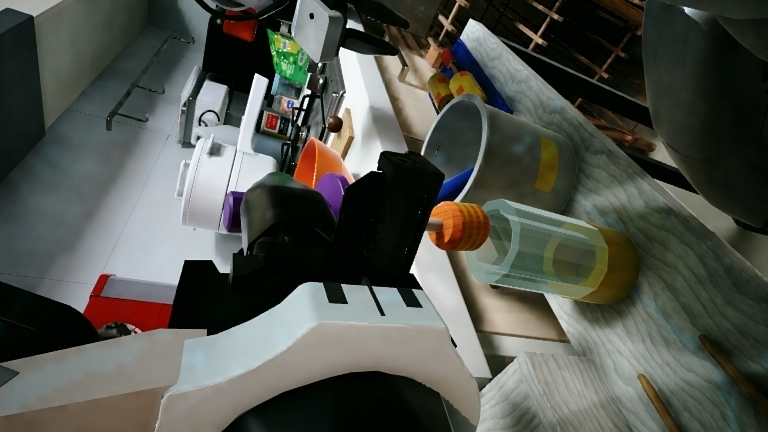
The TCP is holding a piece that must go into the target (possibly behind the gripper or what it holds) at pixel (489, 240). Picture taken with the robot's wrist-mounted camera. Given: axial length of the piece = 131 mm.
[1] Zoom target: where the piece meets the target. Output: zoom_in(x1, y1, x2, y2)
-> zoom_in(410, 150, 570, 310)
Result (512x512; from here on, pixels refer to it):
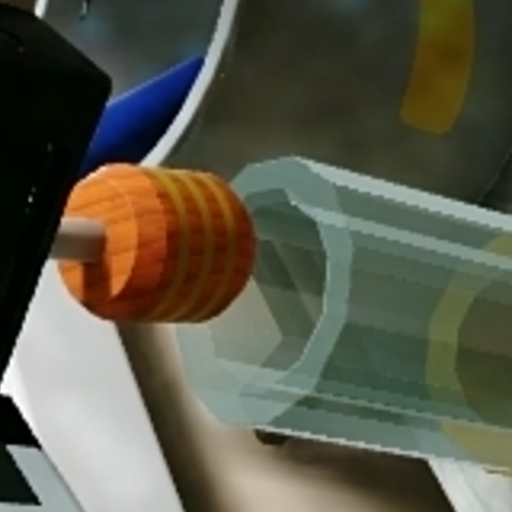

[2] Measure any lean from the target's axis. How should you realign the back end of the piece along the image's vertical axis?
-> Tilt it up

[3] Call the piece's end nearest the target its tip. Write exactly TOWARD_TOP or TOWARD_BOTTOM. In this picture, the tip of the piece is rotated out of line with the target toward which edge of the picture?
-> TOWARD_TOP

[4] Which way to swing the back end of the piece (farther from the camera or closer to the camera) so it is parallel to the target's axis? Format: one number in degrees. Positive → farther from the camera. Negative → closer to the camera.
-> 10

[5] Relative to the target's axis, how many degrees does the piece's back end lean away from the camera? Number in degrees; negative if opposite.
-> -10

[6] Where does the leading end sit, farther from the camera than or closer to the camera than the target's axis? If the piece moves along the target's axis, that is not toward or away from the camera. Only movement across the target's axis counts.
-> Farther
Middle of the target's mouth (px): (255, 289)
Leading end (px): (211, 249)
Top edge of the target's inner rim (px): (278, 190)
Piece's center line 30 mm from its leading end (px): (74, 239)
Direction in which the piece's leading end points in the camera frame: [0.86, 0.06, 0.51]
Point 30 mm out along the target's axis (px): (105, 256)
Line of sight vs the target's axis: 53 degrees
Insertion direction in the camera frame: [0.91, 0.20, 0.37]
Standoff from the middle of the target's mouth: 6 mm
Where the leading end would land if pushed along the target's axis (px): (241, 256)
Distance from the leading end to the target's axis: 8 mm
